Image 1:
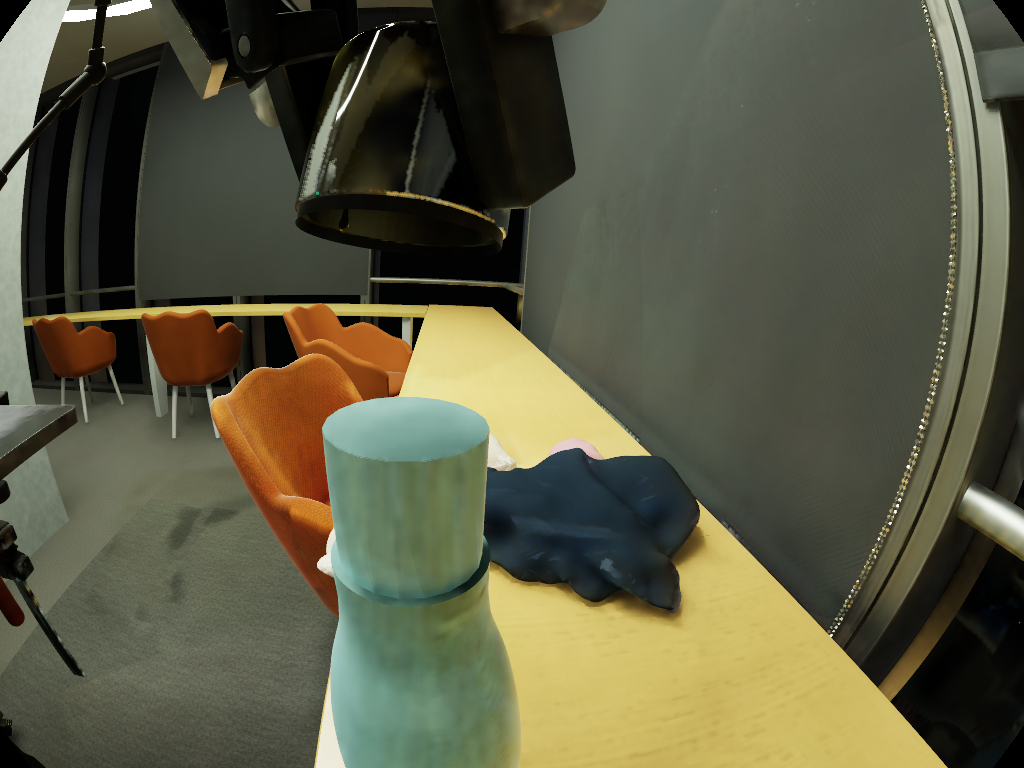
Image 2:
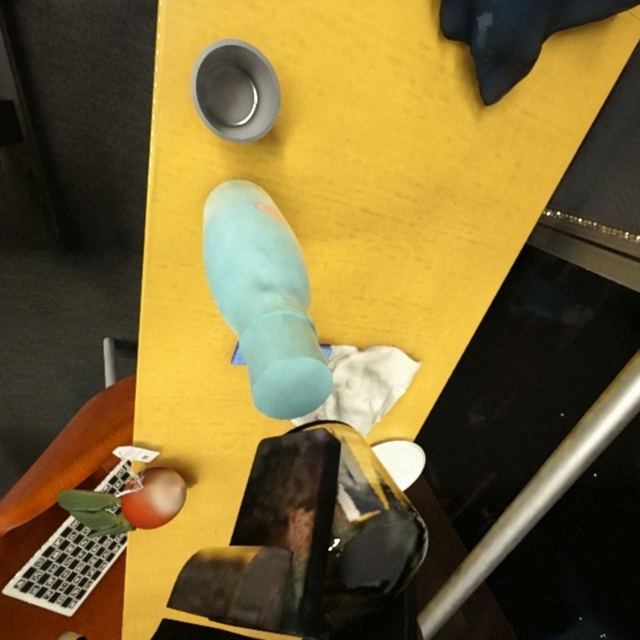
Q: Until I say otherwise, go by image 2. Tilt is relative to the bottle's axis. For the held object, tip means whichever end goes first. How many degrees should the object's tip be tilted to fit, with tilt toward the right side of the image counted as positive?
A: 8°
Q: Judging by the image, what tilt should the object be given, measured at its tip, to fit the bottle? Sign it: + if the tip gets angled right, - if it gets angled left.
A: 8°
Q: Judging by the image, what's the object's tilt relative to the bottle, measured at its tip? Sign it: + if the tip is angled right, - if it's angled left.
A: -8°
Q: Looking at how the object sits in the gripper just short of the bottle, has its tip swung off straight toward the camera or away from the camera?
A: Its tip has swung 4° away from the camera.
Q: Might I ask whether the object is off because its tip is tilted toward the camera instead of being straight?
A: No
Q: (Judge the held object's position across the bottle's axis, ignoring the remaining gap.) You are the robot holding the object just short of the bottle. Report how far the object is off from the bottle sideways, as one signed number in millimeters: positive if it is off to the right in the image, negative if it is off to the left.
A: -2.4 mm
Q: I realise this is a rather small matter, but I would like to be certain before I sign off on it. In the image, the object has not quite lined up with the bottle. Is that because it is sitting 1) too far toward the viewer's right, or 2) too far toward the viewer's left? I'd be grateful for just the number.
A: 2
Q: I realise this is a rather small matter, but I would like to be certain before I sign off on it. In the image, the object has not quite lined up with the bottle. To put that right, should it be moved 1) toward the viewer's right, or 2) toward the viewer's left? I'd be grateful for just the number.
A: 1
